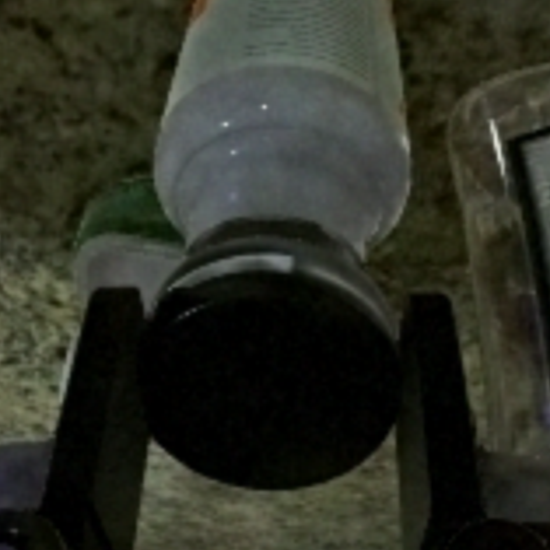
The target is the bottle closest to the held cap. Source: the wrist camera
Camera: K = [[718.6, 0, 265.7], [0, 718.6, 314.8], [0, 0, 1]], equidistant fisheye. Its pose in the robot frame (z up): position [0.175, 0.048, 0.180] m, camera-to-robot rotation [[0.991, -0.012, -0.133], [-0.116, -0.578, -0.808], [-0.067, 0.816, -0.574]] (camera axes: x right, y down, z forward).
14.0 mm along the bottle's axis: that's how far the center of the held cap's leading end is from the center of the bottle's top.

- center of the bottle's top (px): [273, 277]
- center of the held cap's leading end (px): [270, 345]
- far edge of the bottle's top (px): [269, 329]
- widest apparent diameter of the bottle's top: 185 px
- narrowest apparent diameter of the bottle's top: 114 px
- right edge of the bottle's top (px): [365, 285]
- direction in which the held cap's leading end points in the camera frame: [0.06, -0.56, 0.82]
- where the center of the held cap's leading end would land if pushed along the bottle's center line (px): [275, 276]

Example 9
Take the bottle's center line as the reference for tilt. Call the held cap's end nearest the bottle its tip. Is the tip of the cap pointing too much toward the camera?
No

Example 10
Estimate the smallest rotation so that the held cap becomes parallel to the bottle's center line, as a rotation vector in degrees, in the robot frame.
[20, -2, 0]

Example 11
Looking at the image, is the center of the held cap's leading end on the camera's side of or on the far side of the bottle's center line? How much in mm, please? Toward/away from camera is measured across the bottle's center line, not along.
0.4 mm to the camera's side

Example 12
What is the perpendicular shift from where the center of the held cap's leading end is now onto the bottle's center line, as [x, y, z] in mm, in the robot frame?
[-0.4, -0.3, 0.0]
